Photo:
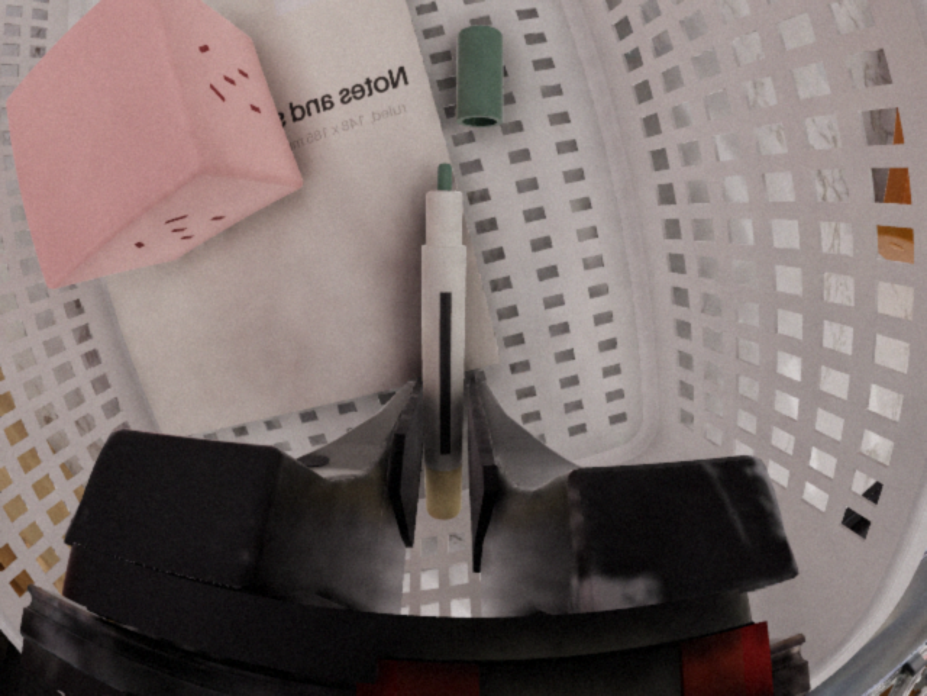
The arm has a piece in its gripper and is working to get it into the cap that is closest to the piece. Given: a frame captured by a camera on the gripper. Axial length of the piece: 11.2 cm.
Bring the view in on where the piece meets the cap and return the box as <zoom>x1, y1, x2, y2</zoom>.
<zoom>320, 80, 550, 310</zoom>
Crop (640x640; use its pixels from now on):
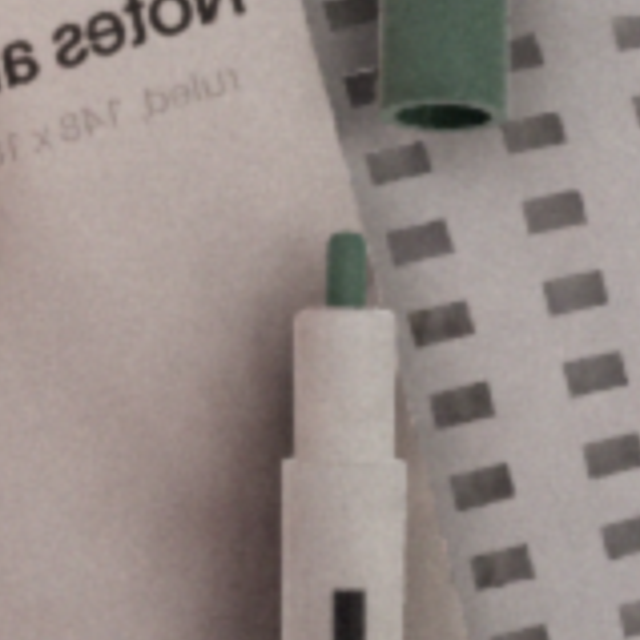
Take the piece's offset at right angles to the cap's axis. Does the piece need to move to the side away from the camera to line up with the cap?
Yes
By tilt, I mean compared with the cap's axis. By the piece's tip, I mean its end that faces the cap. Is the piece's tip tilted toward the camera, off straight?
Yes.
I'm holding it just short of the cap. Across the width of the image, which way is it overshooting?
To the left.
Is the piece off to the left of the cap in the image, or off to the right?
It's off to the left.
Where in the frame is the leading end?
x=346, y=230
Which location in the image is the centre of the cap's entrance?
x=443, y=116
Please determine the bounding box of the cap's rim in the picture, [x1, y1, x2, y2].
[394, 103, 491, 128]
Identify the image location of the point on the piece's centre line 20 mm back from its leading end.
x=344, y=430
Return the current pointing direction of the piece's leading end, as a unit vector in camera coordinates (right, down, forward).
[0.02, -0.95, -0.31]
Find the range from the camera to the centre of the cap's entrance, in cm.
13.5 cm
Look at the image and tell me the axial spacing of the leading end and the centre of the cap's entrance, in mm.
14.2
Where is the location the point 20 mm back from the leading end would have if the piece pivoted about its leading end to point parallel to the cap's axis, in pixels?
x=344, y=430
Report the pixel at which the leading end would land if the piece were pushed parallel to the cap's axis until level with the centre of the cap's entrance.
x=348, y=93
